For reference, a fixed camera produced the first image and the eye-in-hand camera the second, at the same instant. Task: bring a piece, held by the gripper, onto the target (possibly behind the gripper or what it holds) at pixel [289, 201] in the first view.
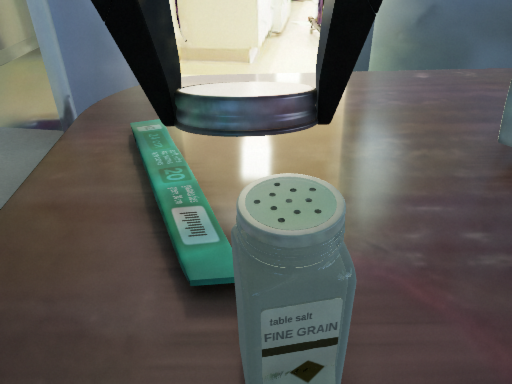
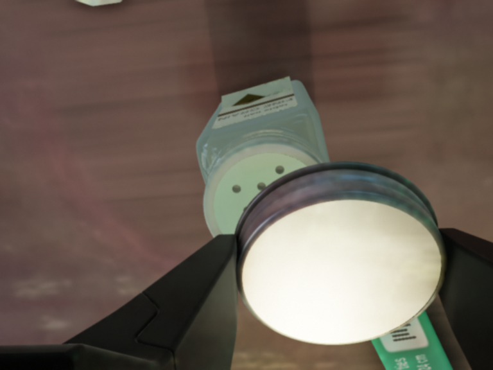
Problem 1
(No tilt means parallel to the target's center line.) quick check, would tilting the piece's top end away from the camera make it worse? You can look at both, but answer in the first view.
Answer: yes
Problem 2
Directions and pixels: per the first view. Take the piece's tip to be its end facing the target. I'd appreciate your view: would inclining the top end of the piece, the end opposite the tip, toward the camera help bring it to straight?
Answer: Yes
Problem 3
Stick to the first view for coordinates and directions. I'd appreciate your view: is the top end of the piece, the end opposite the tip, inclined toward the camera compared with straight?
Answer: No
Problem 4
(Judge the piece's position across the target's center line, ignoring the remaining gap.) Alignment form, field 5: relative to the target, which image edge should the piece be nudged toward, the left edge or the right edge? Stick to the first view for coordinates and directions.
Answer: Right edge
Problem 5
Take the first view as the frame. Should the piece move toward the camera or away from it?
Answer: away
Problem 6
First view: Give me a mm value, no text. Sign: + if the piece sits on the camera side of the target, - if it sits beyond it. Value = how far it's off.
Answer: 3
